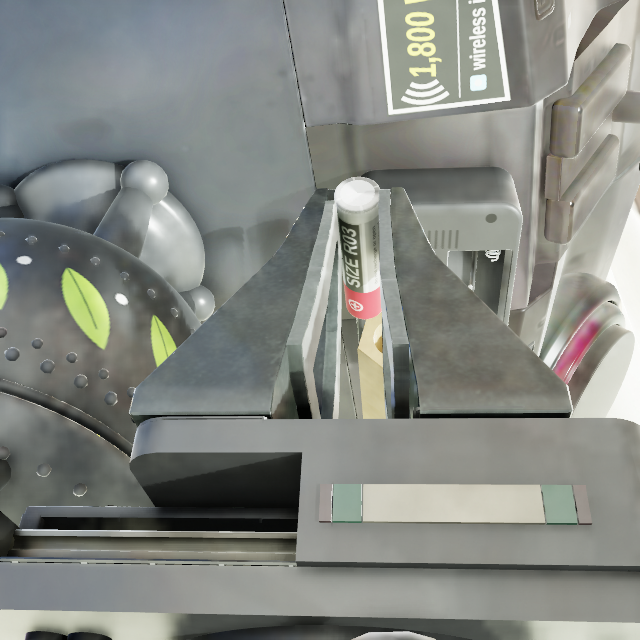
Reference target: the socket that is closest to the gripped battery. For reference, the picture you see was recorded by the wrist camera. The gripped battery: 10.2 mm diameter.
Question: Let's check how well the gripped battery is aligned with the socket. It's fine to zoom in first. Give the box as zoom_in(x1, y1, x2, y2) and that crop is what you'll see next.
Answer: zoom_in(250, 200, 460, 410)
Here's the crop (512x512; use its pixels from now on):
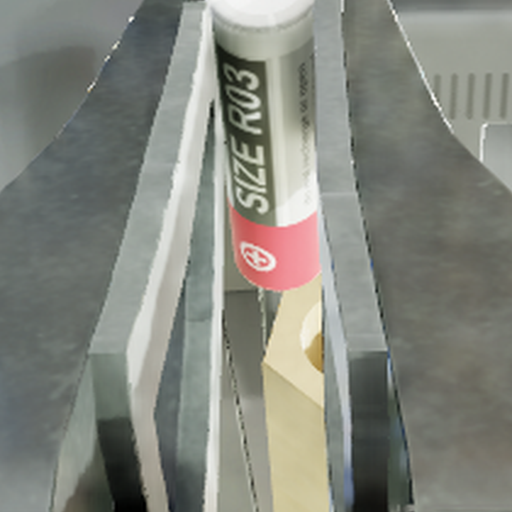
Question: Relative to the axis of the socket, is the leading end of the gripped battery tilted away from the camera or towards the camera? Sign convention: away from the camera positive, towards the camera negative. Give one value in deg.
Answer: 2
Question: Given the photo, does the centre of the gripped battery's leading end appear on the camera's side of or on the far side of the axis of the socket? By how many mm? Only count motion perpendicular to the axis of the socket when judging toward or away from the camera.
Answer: Camera's side, 1 mm
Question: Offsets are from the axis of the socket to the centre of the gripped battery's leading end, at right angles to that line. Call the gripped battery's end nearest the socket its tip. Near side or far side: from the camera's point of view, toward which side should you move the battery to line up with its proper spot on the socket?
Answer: Far side
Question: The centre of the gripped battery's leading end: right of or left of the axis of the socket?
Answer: Left
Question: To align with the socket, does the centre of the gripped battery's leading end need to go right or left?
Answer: Right
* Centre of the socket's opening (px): (359, 335)
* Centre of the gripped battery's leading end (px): (281, 260)
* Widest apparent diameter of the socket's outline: 117 px
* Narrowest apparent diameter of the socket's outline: 96 px
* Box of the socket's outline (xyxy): [301, 288, 418, 384]
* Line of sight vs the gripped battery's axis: 34 degrees
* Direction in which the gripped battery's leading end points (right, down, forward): [0.09, 0.54, 0.84]
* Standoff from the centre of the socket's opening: 16 mm
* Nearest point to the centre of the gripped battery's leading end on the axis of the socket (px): (359, 252)
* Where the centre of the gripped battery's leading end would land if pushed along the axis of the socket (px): (286, 342)
